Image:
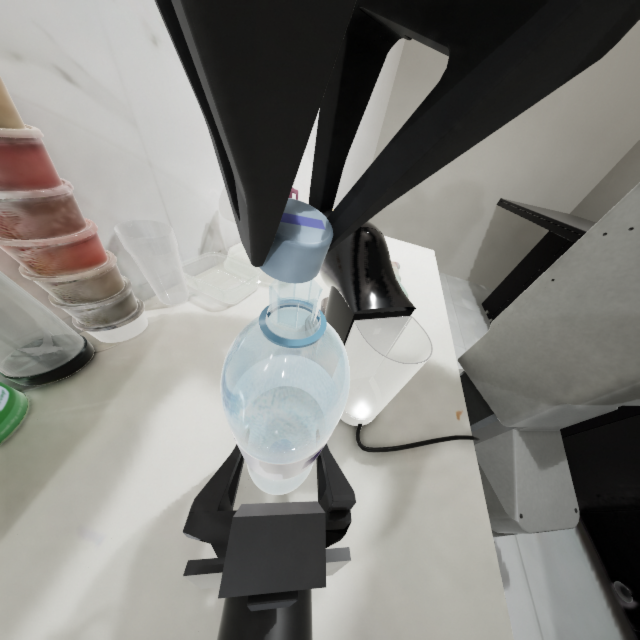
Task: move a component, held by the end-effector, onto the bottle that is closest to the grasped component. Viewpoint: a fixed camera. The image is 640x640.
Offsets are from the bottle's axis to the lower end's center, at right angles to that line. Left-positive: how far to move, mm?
-4.3 mm

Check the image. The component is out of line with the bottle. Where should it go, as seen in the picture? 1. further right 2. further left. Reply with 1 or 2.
1

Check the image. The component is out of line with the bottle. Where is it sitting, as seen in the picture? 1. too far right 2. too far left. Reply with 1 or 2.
2

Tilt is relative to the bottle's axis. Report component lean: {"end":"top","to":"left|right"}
{"end":"top","to":"right"}

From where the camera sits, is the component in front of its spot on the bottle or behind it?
behind

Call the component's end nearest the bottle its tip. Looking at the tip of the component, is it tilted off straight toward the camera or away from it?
Away

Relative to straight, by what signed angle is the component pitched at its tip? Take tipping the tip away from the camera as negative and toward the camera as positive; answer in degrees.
-15°
